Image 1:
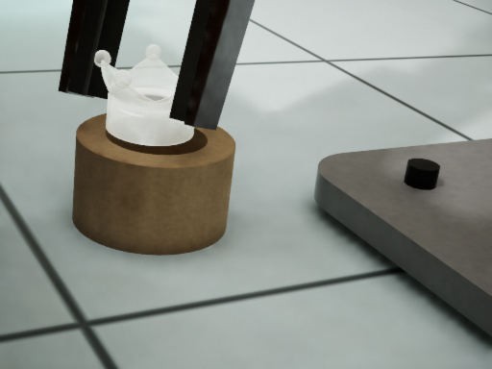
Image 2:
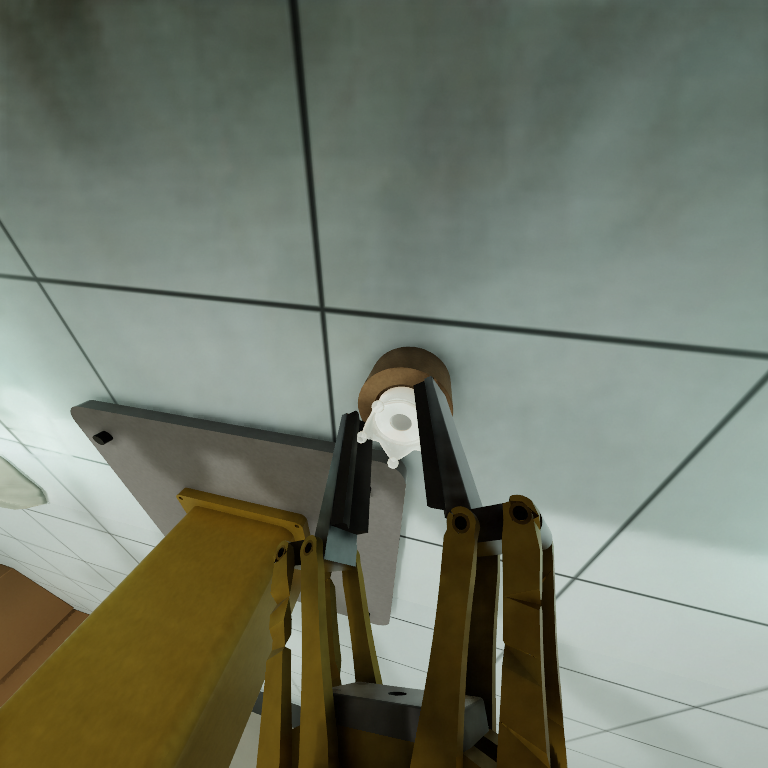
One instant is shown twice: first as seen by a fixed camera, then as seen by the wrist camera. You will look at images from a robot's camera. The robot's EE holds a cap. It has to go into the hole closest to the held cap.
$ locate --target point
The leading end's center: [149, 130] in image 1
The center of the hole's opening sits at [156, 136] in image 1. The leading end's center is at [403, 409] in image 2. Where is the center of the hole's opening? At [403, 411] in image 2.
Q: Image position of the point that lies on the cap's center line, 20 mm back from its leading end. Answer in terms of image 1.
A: [153, 86]

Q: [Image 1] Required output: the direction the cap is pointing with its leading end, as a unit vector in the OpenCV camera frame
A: [-0.12, 0.91, 0.39]

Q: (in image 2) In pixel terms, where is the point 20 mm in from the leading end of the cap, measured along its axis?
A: [399, 427]

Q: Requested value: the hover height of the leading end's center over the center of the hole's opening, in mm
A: 2.9 mm

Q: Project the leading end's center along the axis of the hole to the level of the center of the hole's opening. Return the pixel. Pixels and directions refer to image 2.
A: [404, 407]

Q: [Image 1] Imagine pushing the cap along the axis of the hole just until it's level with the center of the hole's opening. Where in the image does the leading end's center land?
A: [149, 136]

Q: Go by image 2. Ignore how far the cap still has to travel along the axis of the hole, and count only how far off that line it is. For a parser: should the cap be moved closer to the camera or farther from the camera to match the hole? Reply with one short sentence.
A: It should be moved farther from the camera.

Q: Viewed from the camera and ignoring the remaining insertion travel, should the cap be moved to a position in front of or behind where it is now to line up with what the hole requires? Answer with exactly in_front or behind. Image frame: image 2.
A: behind

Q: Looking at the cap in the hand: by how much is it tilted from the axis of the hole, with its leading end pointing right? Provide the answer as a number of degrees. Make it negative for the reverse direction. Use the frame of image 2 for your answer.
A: 1
